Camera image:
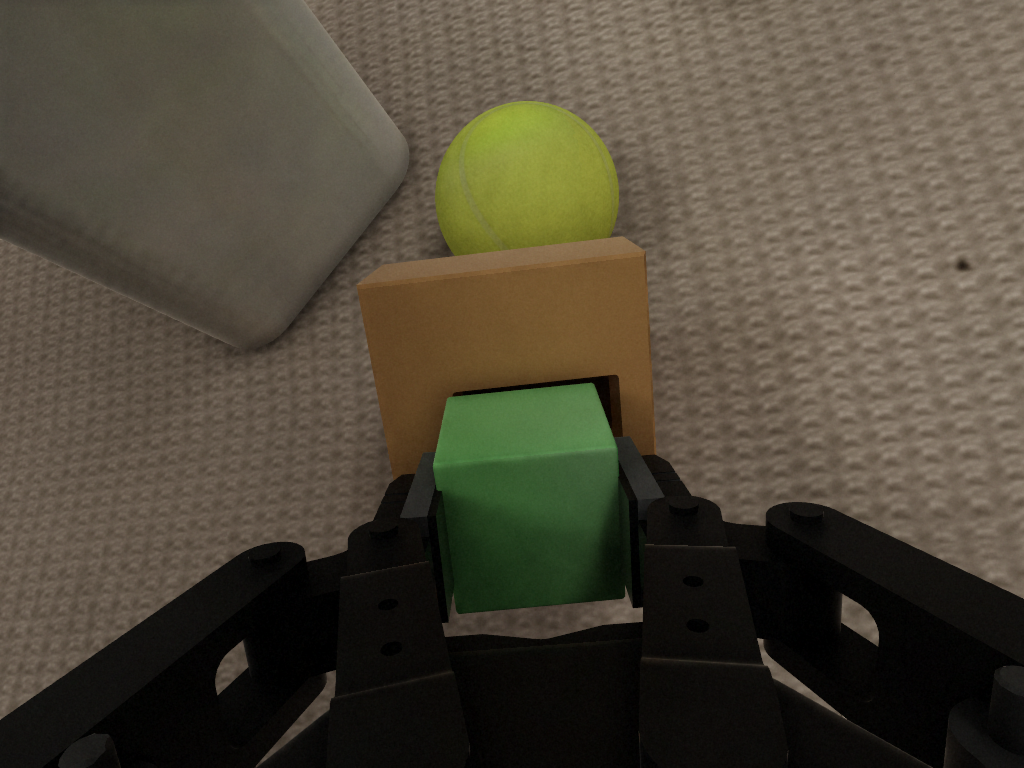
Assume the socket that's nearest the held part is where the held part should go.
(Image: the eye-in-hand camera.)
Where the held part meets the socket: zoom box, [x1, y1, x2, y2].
[370, 290, 690, 610]
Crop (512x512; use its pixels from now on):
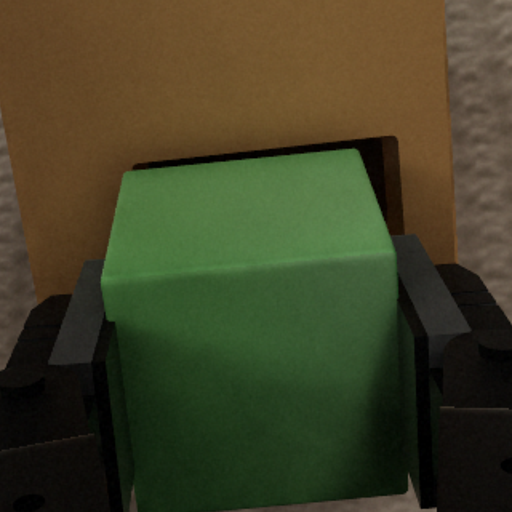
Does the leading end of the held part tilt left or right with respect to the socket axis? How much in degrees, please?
1 deg left
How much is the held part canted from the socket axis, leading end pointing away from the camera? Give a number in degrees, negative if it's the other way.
-2
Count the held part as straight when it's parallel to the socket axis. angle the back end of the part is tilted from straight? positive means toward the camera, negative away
-2°
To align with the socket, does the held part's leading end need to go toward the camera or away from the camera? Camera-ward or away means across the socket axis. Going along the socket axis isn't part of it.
Away
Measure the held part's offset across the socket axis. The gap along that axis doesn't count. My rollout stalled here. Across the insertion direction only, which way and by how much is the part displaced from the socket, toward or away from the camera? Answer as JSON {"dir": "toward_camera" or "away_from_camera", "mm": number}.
{"dir": "toward_camera", "mm": 2}
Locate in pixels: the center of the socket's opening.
(277, 271)
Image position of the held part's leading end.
(251, 264)
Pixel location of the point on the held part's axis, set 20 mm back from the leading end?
(256, 328)
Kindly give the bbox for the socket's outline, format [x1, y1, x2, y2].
[131, 134, 414, 396]
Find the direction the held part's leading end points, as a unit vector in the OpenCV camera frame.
[-0.01, -0.35, 0.94]
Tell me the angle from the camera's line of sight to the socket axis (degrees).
25
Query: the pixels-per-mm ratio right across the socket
6.3
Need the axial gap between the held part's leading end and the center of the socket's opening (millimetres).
1
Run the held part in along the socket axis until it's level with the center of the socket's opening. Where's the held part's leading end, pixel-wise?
(251, 260)
